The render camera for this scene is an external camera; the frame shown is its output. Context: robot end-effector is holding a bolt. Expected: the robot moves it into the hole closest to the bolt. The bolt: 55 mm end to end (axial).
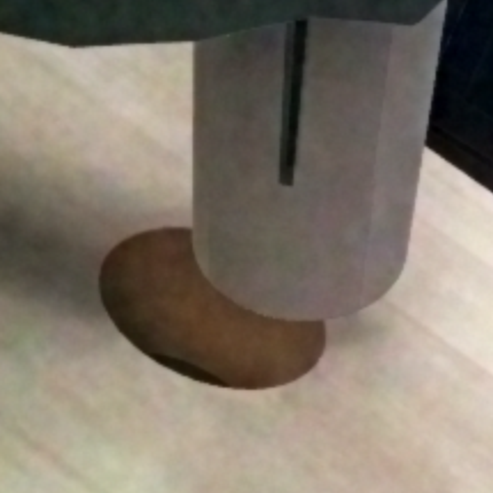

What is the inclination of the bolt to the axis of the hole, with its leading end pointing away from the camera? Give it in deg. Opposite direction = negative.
10
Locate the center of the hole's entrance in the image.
[213, 306]
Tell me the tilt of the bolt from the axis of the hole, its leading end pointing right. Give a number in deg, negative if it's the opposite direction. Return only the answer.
13
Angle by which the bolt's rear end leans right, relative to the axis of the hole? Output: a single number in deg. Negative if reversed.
-13
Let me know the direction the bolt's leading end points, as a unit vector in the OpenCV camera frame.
[-0.12, 0.69, 0.71]
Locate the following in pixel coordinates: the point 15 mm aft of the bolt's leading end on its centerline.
[313, 80]
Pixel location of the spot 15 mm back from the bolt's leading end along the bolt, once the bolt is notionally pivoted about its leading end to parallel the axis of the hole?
[374, 72]
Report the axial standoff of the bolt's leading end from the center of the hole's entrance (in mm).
6.6 mm
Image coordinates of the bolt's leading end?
[300, 245]
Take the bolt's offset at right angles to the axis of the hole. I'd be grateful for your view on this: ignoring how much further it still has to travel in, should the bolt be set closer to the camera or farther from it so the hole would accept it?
closer
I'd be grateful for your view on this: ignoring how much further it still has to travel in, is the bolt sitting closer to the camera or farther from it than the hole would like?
farther
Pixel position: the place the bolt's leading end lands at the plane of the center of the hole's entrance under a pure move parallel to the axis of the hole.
[269, 317]
